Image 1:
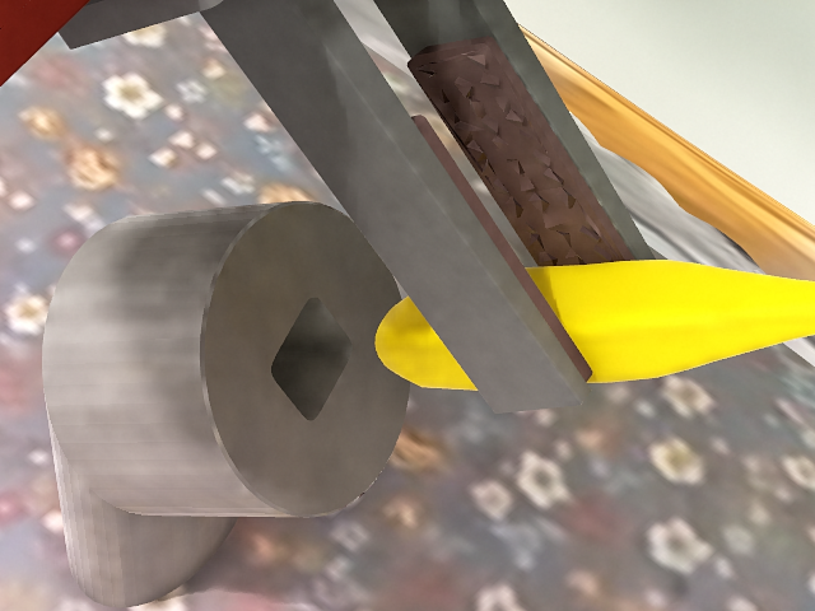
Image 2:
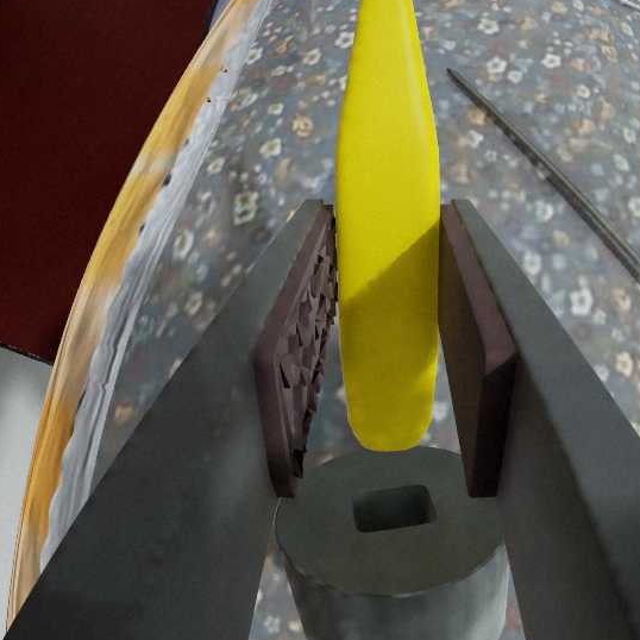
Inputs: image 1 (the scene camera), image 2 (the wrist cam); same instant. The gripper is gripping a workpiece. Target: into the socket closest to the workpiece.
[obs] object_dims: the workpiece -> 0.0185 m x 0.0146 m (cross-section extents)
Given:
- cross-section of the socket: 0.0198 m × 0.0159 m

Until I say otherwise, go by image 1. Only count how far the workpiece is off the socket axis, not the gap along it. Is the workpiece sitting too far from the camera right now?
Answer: No
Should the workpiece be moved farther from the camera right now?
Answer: Yes
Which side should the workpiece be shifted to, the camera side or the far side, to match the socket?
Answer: The far side, 4.1 mm.
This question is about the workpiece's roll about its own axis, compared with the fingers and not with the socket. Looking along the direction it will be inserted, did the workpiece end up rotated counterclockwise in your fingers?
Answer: Yes
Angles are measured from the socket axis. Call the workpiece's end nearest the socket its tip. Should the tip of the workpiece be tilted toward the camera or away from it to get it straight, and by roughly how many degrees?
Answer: Toward the camera, 5°
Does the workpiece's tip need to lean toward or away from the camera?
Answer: It needs to lean toward the camera.
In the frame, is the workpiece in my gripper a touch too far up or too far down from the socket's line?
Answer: up
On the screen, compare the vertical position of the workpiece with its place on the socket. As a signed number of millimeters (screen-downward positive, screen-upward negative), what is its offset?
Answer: -3.4 mm
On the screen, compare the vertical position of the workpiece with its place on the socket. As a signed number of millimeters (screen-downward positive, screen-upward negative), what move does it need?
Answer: +3.4 mm
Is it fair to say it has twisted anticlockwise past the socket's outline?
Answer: No
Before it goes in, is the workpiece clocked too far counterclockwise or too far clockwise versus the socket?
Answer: clockwise
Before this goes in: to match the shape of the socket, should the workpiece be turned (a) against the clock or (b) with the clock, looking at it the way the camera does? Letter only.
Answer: a
